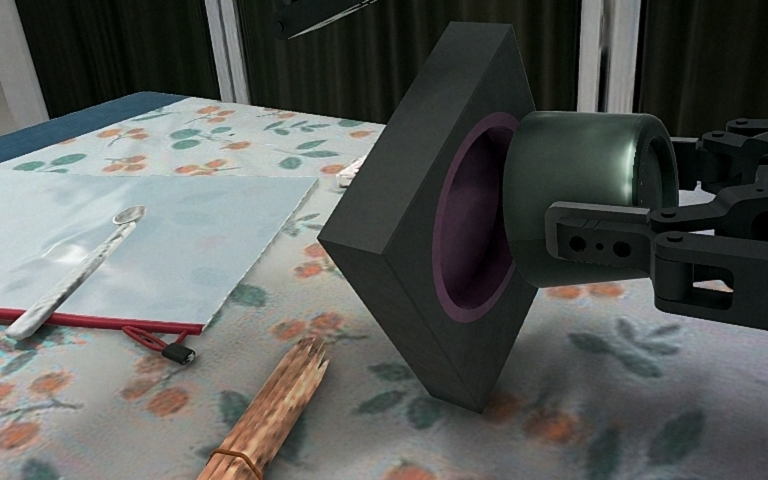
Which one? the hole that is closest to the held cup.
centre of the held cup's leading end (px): (542, 199)
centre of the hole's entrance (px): (487, 219)
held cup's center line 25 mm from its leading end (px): (598, 197)
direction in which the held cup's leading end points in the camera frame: [-0.81, 0.00, 0.59]
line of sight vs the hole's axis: 65°
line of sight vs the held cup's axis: 66°
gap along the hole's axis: 13.6 mm
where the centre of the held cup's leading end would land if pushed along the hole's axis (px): (514, 194)

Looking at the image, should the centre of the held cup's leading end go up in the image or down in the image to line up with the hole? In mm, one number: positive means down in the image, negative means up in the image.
+12.6

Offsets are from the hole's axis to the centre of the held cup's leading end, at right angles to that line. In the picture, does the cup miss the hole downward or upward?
It misses upward in the picture.

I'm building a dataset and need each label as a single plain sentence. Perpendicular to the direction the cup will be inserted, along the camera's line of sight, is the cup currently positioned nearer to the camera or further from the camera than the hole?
It is positioned further from the camera.

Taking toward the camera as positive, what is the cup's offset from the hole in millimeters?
-22.3 mm

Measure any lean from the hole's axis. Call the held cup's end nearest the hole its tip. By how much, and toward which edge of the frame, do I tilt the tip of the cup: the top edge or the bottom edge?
11° toward the top edge

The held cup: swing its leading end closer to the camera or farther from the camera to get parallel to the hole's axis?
closer

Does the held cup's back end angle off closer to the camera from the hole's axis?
yes
